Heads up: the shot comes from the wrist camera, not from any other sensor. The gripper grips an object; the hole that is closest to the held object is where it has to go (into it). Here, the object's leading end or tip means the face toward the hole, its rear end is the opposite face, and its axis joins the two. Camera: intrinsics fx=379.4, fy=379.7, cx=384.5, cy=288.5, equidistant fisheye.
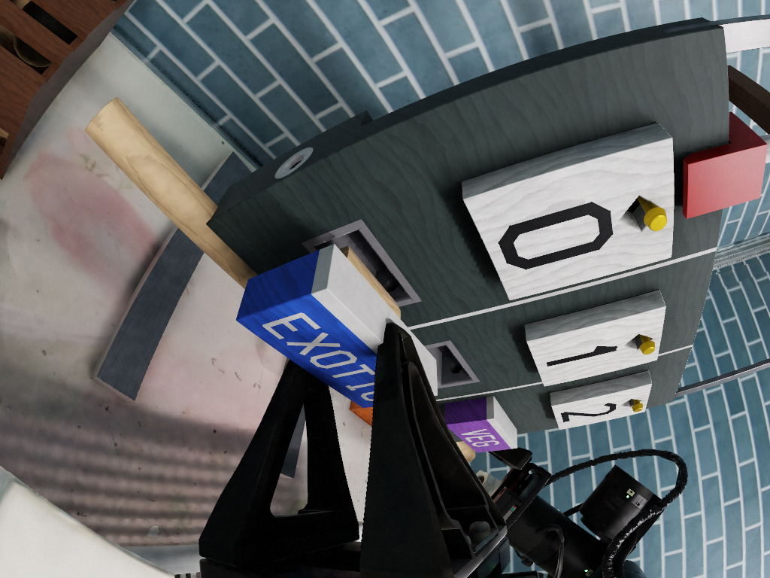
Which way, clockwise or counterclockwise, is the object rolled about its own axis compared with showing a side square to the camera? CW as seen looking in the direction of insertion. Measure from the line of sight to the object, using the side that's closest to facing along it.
counterclockwise
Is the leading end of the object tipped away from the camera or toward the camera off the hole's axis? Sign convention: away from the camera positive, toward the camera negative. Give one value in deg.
0
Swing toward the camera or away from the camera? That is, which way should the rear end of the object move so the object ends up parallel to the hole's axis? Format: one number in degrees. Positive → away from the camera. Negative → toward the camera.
0
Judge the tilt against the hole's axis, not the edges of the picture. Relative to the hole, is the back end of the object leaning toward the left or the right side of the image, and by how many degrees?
Toward the right side, 5 degrees
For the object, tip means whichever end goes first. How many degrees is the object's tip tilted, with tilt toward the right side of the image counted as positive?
-5°
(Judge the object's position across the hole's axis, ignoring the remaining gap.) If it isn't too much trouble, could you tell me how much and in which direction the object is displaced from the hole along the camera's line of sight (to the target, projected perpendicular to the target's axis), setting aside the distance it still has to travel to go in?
3 mm toward the camera
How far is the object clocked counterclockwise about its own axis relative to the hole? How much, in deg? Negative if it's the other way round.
-1
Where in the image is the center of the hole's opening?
x=364, y=273
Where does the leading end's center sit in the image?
x=357, y=281
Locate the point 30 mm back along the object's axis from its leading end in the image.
x=351, y=349
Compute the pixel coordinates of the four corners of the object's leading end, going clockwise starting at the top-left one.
x=311, y=258, x=348, y=243, x=398, y=302, x=364, y=312
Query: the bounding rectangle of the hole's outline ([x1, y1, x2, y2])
[314, 230, 410, 308]
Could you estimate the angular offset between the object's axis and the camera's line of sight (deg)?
51 degrees
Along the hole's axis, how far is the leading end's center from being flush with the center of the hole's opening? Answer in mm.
8 mm
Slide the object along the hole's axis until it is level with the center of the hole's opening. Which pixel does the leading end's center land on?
x=360, y=267
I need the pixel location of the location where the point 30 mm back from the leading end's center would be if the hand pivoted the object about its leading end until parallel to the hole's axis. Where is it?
x=343, y=348
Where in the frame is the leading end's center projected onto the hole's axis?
x=362, y=287
